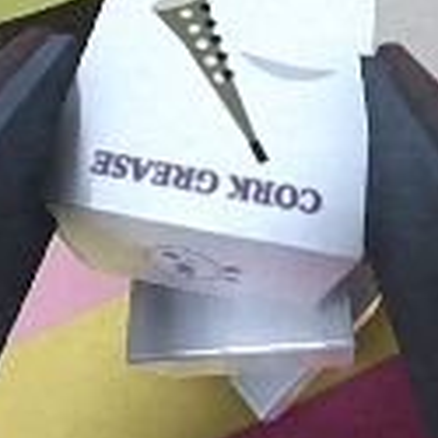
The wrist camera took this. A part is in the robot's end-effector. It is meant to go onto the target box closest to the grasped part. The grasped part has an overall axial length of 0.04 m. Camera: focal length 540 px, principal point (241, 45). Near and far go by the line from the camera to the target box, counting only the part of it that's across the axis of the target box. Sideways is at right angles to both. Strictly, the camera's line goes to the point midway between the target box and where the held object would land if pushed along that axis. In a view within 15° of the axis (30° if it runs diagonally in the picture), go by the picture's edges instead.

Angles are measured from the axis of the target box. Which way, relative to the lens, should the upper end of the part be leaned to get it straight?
Away from the lens

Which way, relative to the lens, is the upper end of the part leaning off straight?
Toward the lens

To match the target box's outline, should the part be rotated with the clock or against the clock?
against

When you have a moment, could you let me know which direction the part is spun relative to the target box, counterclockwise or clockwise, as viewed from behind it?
Clockwise

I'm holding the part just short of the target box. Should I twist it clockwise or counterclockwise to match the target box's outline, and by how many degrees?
Counterclockwise, 13 degrees.

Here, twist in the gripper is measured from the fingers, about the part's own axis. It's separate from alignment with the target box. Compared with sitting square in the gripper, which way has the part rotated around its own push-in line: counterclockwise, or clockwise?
It has rotated clockwise, by 9 degrees.

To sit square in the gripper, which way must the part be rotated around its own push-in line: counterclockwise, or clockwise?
It must be rotated counterclockwise, by 9 degrees.

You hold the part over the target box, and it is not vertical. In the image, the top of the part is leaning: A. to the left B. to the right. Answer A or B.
B

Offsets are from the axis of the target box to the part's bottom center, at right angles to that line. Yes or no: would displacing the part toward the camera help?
Yes

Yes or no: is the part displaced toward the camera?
No
